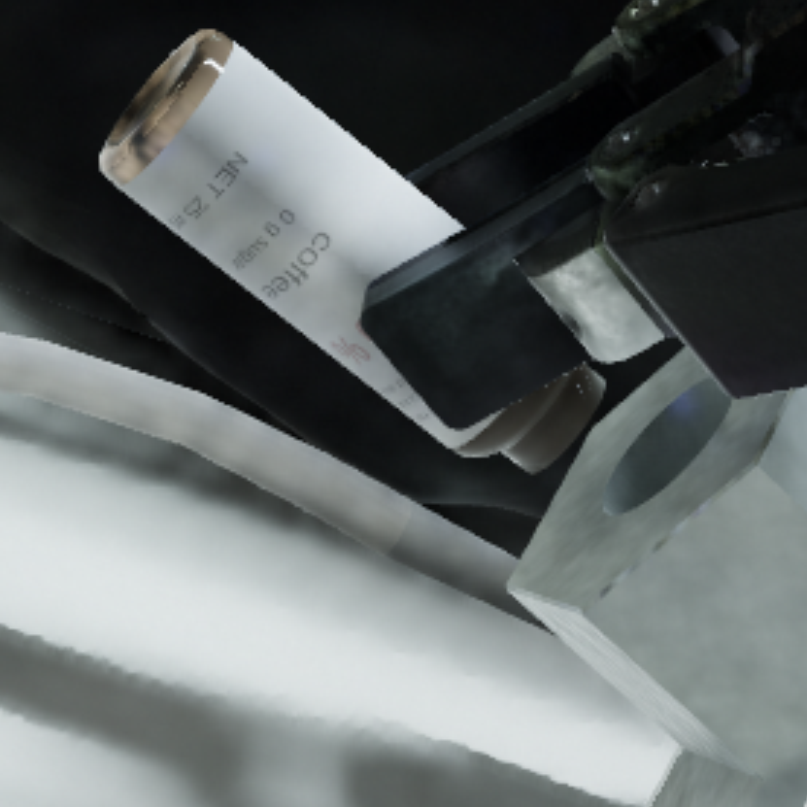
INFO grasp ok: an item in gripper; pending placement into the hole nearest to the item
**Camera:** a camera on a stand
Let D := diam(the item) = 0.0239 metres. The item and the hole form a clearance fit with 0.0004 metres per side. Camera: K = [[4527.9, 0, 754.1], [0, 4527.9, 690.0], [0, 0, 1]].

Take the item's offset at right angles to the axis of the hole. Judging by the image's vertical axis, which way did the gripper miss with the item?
Down
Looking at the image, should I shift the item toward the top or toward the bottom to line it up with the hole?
Shift it toward the top of the image.
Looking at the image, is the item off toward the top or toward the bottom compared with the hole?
It's off toward the bottom of the image.
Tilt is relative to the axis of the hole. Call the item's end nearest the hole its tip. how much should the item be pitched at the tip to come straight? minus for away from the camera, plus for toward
-2°
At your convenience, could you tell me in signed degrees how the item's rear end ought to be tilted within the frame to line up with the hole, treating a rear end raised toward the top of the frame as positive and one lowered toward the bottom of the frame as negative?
+4°
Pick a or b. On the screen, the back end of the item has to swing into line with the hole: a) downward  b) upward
b
